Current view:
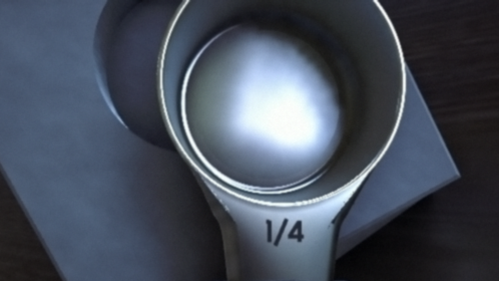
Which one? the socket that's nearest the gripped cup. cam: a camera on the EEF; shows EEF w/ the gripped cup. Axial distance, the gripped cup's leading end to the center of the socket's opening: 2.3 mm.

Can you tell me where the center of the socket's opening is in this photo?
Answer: (192, 55)
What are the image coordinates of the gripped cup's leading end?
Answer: (267, 105)
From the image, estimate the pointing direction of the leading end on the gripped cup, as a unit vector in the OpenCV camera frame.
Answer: [-0.08, -0.05, 1.00]
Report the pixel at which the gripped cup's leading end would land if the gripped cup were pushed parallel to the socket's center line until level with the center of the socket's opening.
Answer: (266, 107)
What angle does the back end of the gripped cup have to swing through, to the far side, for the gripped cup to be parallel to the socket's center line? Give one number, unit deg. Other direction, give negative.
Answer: 1
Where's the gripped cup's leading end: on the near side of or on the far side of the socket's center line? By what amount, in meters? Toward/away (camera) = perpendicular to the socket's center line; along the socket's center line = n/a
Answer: 0.0094 m to the near side
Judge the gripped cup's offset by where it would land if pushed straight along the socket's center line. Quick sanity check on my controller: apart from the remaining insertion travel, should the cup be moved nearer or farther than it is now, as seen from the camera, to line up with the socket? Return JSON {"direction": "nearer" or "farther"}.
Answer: {"direction": "farther"}
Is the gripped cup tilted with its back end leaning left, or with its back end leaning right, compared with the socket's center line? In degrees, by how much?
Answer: 1 deg right
